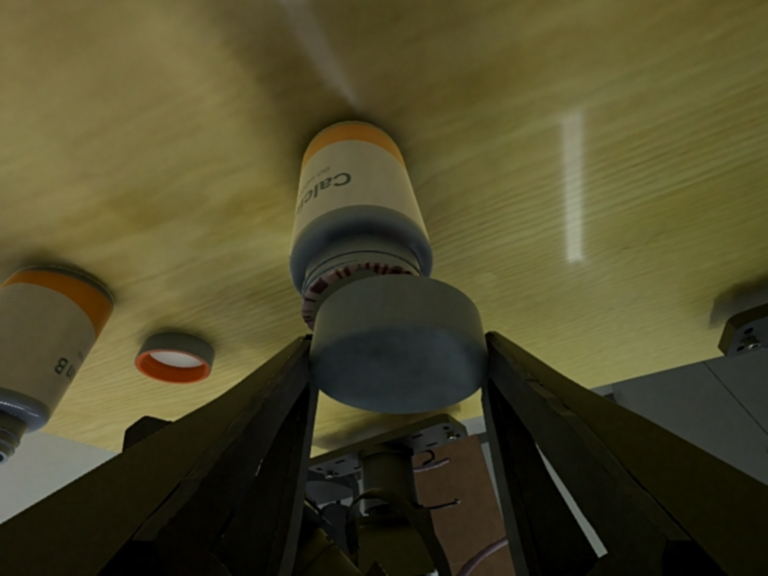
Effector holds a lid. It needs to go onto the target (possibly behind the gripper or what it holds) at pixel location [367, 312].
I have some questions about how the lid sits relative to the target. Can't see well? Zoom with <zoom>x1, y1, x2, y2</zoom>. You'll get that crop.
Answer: <zoom>200, 110, 550, 460</zoom>
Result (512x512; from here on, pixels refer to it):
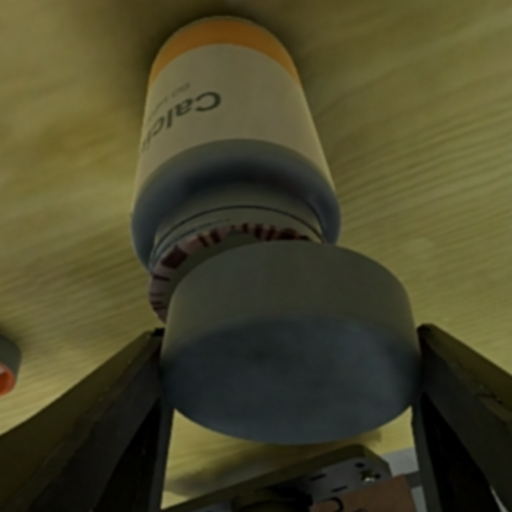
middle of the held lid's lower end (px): [289, 323]
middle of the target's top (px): [244, 295]
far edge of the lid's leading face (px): [293, 382]
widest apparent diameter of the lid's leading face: 241 px
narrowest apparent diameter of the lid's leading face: 143 px
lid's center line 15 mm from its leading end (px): [289, 388]
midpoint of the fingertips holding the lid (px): [288, 351]
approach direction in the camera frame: [-0.11, -0.72, 0.68]
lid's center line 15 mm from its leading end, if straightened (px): [299, 387]
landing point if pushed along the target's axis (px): [285, 301]
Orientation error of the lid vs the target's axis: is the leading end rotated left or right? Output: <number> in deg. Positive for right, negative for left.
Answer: +7
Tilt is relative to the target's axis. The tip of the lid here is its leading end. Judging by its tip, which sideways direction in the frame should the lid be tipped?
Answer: Left
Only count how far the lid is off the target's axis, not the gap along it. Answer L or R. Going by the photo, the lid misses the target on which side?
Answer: R
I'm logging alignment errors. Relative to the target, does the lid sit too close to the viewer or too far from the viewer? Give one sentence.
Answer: It sits too far from the viewer.
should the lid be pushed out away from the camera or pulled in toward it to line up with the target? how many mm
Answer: pulled in toward the camera, 4.0 mm
